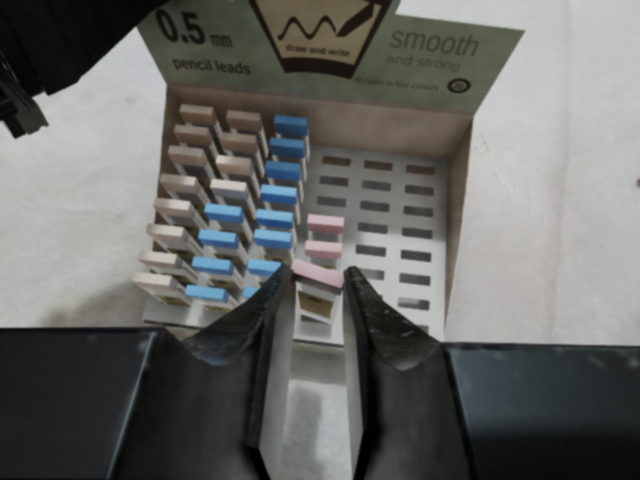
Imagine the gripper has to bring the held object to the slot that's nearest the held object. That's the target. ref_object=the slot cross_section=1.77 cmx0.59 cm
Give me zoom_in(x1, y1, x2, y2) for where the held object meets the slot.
zoom_in(260, 270, 360, 370)
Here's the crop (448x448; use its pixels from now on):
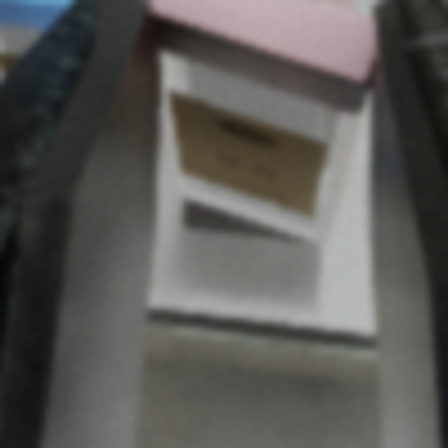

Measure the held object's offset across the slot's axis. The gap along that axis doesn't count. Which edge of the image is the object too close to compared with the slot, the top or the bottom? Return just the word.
bottom

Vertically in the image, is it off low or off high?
Low

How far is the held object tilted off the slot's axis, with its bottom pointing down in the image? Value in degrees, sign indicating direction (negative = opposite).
0.1

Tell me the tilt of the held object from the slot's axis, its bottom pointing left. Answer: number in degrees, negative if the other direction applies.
0.7

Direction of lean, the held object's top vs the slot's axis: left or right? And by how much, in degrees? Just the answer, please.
Right, 0.7°

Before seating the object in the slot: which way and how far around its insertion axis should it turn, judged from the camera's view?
counterclockwise 11.9°
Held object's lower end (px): (254, 197)
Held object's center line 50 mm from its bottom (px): (257, 89)
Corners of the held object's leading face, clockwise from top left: (184, 147), (341, 201), (325, 248), (167, 193)
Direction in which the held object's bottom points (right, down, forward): [-0.01, 0.34, 0.94]

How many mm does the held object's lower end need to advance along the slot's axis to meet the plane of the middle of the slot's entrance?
Hard to tell from nearly end-on: roughly 12 to 37 mm. A side view would settle it.
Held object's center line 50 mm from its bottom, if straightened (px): (249, 89)
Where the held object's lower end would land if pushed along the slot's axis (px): (255, 239)
